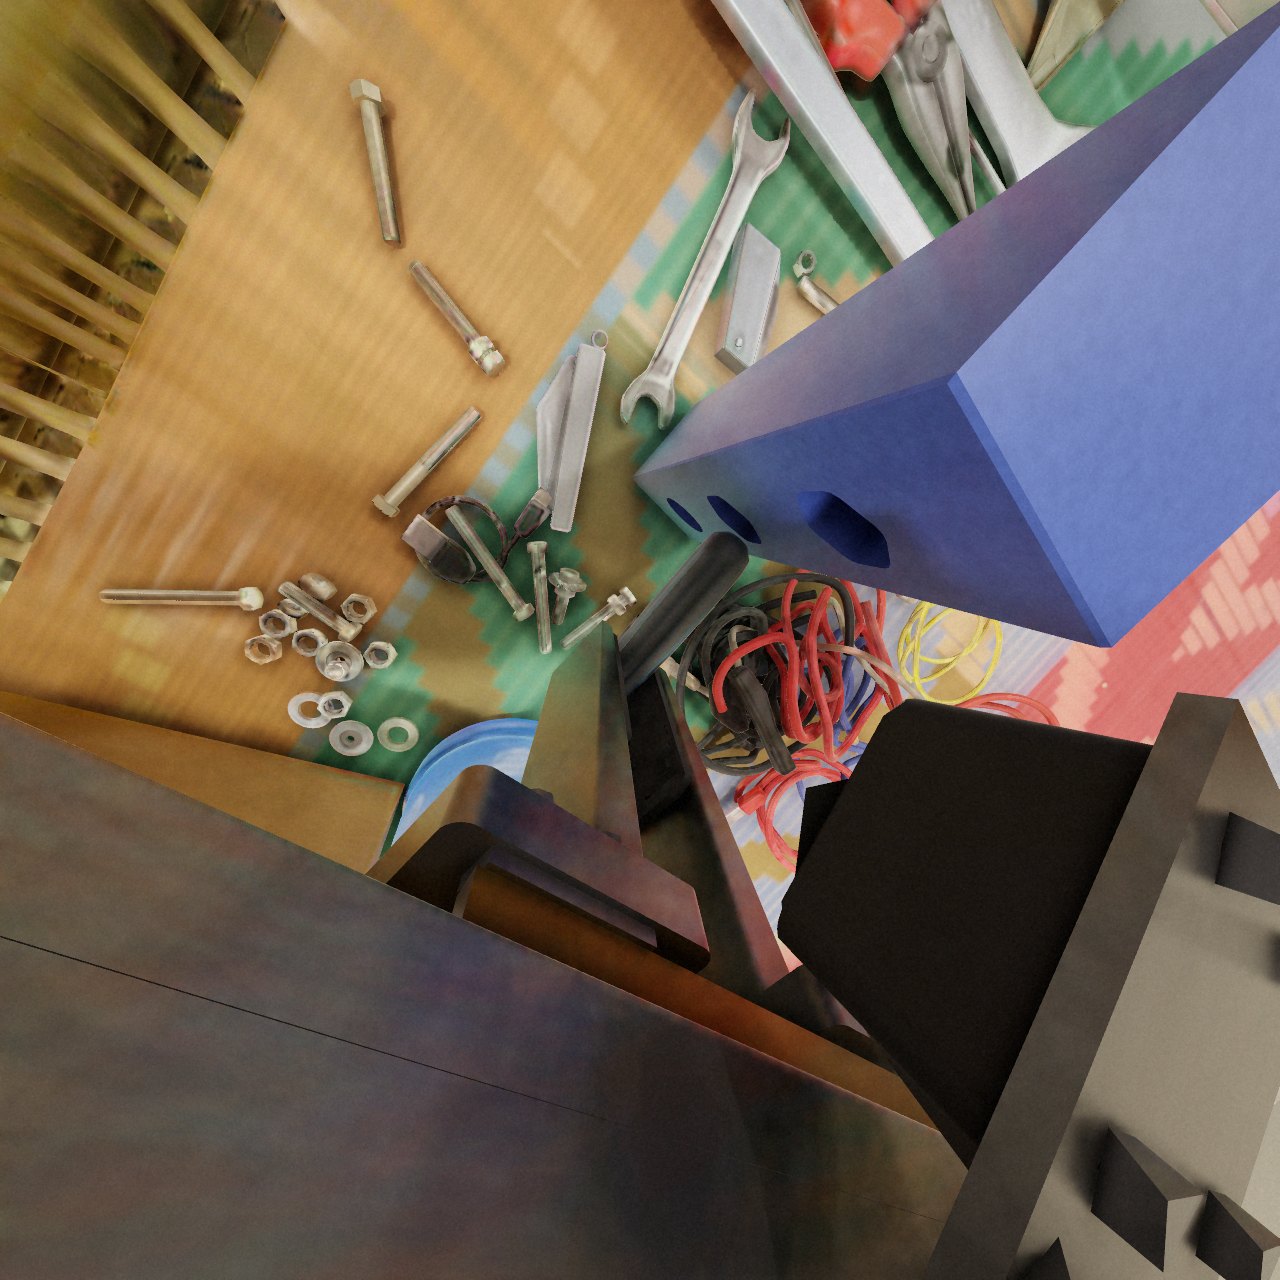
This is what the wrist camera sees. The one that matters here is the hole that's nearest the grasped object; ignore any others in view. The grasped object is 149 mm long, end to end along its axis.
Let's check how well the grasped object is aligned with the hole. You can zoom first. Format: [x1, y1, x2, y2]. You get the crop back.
[630, 470, 880, 720]
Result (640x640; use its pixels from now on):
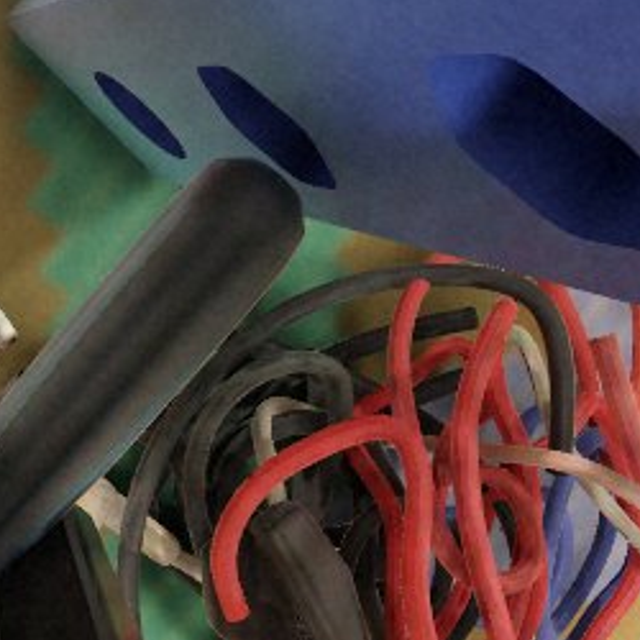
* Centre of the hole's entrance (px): (265, 128)
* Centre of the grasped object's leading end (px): (276, 177)
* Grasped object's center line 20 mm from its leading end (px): (157, 316)
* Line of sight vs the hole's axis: 76.1°
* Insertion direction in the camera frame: [0.67, -0.73, -0.10]
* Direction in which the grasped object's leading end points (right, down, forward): [0.65, -0.76, -0.06]
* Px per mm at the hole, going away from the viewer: 2.3
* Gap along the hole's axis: 4 mm
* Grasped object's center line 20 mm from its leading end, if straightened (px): (152, 312)
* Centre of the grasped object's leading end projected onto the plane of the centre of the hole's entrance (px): (302, 149)
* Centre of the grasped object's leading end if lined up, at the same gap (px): (240, 155)
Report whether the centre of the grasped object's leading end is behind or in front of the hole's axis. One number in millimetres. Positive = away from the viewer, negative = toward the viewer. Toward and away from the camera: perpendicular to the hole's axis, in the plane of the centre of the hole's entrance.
-4
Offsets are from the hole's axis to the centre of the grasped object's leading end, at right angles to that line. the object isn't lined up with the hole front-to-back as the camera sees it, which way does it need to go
back, away from the camera
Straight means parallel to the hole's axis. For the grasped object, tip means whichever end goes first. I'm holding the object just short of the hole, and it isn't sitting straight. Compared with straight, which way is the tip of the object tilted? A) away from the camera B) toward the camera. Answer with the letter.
A
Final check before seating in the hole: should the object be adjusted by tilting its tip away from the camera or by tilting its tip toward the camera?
It should be adjusted by tilting its tip 2.0° toward the camera.
